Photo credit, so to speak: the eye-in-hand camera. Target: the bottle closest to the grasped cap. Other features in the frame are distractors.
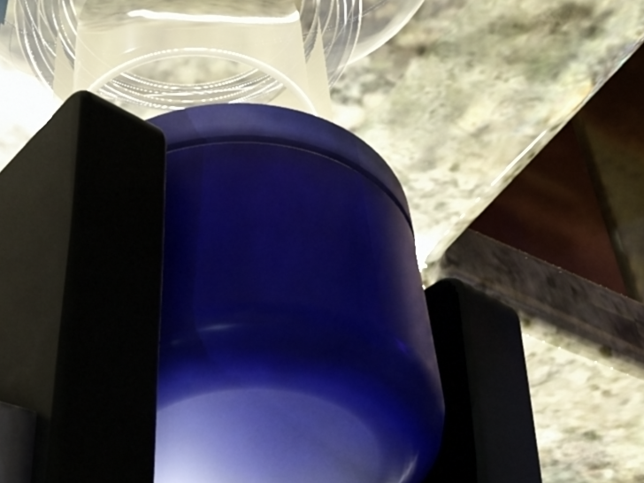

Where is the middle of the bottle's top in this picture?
[192, 154]
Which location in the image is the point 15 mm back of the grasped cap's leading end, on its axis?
[237, 381]
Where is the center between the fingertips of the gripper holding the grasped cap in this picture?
[242, 265]
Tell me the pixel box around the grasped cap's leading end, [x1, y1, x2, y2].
[44, 99, 408, 356]
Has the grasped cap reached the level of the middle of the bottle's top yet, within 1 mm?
no
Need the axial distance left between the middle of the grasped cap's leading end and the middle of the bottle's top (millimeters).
8.9
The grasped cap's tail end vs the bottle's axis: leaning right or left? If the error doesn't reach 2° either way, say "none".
none
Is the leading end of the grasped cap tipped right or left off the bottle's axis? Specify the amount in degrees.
0.9° left
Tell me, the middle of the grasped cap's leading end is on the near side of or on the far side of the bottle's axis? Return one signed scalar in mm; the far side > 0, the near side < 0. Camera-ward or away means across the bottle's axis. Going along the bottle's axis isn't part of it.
+1.9
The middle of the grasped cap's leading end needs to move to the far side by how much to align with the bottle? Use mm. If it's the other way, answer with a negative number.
-1.9
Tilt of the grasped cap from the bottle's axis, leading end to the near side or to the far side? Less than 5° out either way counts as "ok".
ok
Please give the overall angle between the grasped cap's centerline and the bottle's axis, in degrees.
0.9
